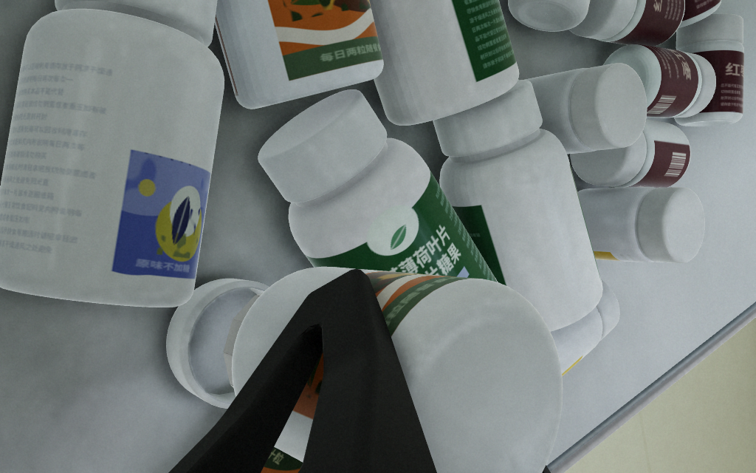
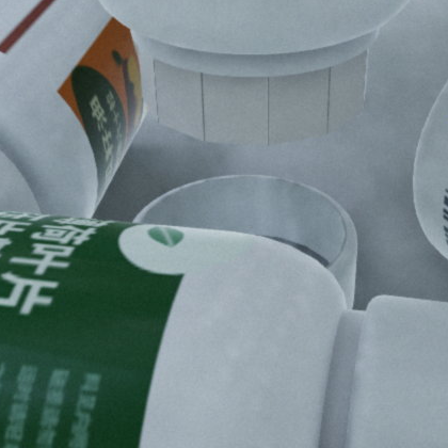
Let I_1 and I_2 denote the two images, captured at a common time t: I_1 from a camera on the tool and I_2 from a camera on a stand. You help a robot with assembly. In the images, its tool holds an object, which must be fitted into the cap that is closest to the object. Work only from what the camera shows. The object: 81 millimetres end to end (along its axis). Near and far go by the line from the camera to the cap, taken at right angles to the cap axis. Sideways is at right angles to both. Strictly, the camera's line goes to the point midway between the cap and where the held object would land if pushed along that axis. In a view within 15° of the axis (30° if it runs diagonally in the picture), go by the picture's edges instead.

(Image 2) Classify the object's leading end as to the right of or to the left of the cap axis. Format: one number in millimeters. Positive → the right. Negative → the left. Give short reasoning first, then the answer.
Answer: Leading end at [255, 91], cap at [239, 231]
Gap along the axis ≈ 26.8 mm
Pushed straight in, it lands at [260, 235]
Its miss has a component of 20.0 px to the right
Scale that way ≈ 5.9 px/mm
Offset = 20.0 / 5.9 = 3.4 mm
Final answer: 3.4

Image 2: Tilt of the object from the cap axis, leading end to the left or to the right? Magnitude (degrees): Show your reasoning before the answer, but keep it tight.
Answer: Leading end at [255, 91]
10 mm back along its center line: [254, 29]
If it were straight, that would be at [253, 29]
The difference has a component of 1.5 px to the right
At about 6.84 px/mm, that's 1.5 / 6.84 = 0.2 mm
Its back end leans asin(0.2 / 10) = 1° that way, so its leading end points to the left
Final answer: 1 degree left

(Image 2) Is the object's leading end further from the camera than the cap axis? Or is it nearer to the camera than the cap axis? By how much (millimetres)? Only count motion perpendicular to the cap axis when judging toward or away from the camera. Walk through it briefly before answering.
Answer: Image 2: leading end at [255, 91], cap at [239, 231]
Image 1: leading end at [281, 348], cap at [244, 345]
Let g be the gap along the axis, d the offset away from image 2's camera, and s the offset to the right in image 2
s ≈ 3.4 mm
In image 2 it looks 21.2 mm out along the axis: 0.83 g + 0.56 d - 0.01 s = 21.2
In image 1 it looks -2.4 mm across the axis (down is positive): 0.97 d - 0.24 s = -2.4
Solving: g = 26.7 mm, d = -1.6 mm
Final answer: 1.6 mm nearer
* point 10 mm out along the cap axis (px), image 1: [259, 350]
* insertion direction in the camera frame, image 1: [-0.59, -0.03, 0.80]
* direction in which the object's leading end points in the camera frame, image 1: [-0.58, -0.01, 0.81]
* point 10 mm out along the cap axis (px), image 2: [237, 180]
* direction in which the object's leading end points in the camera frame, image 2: [0.01, 0.83, 0.56]
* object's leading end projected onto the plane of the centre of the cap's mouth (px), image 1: [239, 335]

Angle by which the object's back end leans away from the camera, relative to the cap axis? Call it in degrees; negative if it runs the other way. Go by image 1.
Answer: -1
